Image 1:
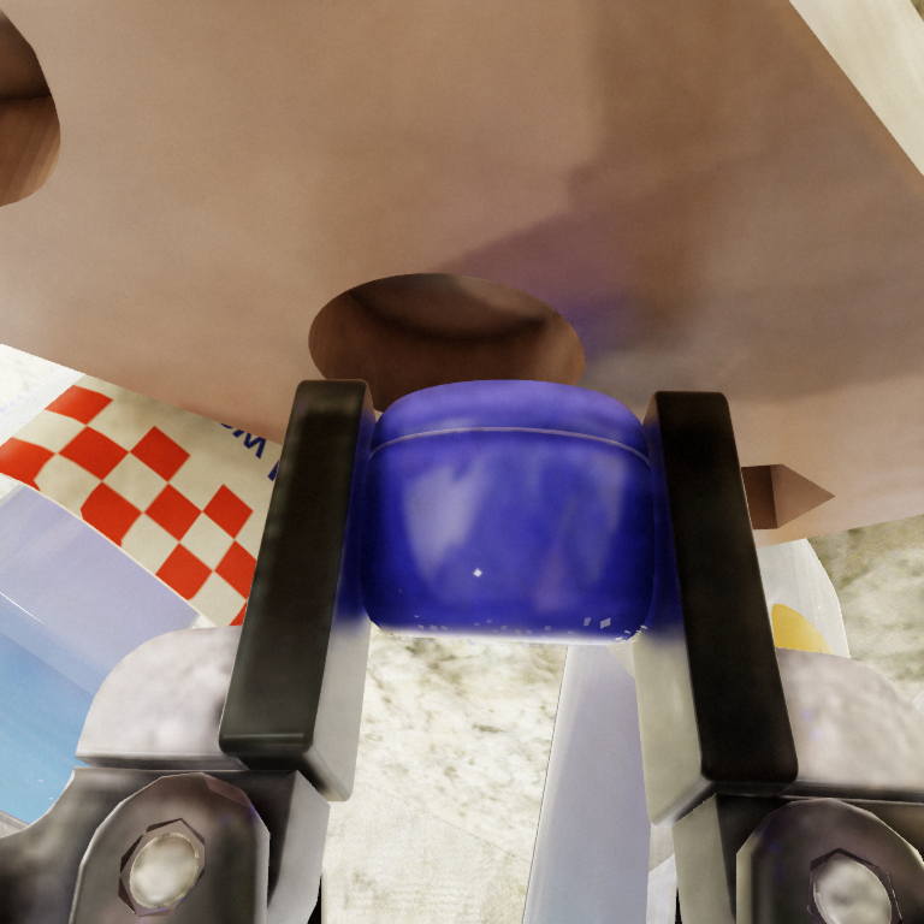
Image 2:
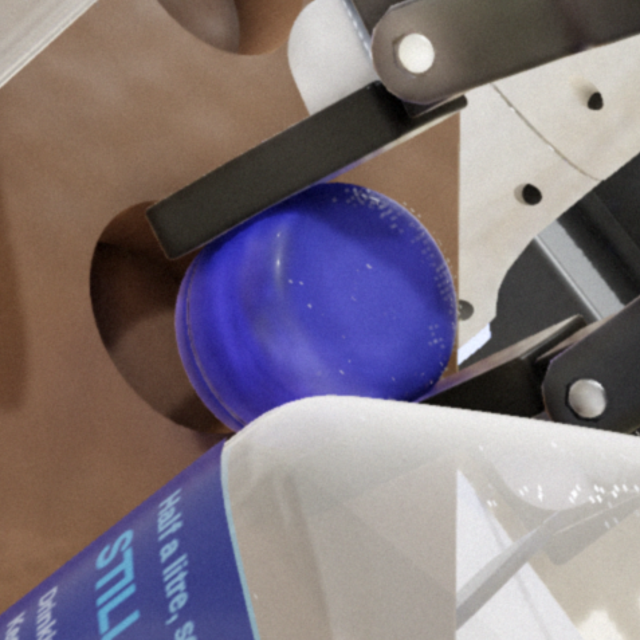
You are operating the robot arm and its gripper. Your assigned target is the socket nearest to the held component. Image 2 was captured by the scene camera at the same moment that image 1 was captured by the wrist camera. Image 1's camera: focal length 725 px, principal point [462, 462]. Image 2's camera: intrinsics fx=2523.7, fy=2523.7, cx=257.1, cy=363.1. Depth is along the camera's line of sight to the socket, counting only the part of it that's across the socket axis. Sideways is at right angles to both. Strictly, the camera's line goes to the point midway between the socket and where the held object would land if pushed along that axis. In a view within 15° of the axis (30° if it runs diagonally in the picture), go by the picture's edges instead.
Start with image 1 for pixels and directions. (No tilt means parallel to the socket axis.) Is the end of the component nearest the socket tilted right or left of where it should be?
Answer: left
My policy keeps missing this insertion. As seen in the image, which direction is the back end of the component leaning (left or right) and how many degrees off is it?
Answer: Right, 2 degrees
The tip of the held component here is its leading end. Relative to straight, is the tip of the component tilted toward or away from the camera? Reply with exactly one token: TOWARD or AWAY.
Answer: TOWARD
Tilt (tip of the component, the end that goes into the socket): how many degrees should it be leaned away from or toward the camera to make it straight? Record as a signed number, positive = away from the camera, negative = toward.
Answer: 10°
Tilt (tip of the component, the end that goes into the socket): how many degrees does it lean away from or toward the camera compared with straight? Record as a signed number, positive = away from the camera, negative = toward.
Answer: -10°
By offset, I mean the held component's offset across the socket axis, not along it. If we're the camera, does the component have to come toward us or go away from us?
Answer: away from us
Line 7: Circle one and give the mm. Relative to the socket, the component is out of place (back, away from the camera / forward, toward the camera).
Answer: Forward, toward the camera, 2.0 mm
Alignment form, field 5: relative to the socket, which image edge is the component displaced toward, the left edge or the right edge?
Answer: Right edge
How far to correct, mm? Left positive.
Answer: 7.4 mm
